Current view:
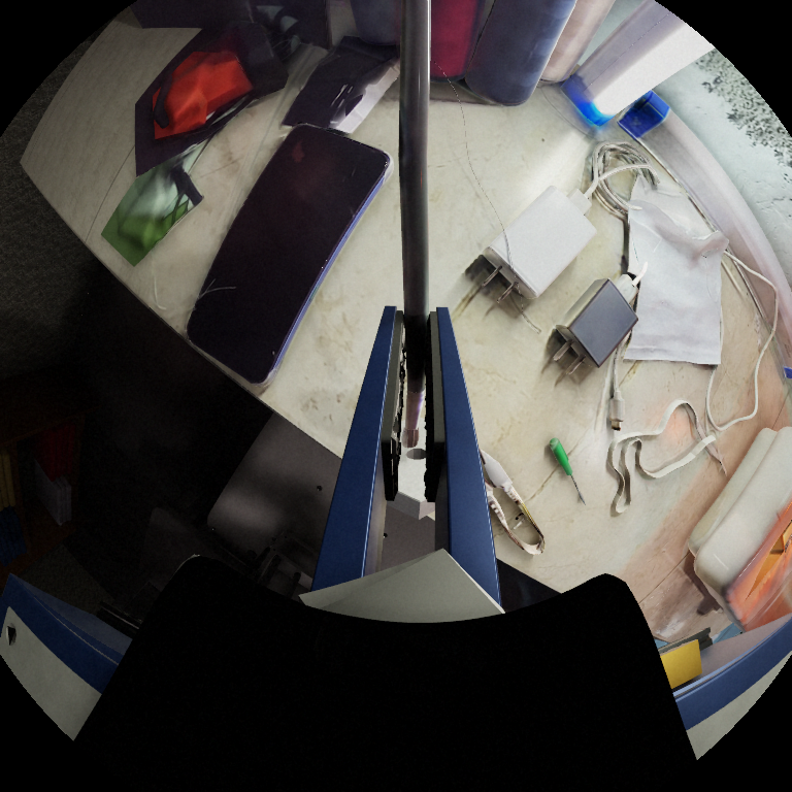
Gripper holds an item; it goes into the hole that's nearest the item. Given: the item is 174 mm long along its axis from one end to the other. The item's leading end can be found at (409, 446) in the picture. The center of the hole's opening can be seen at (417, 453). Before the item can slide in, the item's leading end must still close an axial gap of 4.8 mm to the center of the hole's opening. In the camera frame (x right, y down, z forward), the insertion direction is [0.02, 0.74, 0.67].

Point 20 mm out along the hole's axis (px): (419, 426)
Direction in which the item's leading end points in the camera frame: [0.01, 0.63, 0.77]
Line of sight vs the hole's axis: 38 degrees
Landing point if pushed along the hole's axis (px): (409, 452)

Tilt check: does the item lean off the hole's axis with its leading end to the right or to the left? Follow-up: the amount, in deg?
Left, 1 degree

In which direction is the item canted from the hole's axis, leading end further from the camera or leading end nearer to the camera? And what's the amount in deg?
Further, 9 degrees
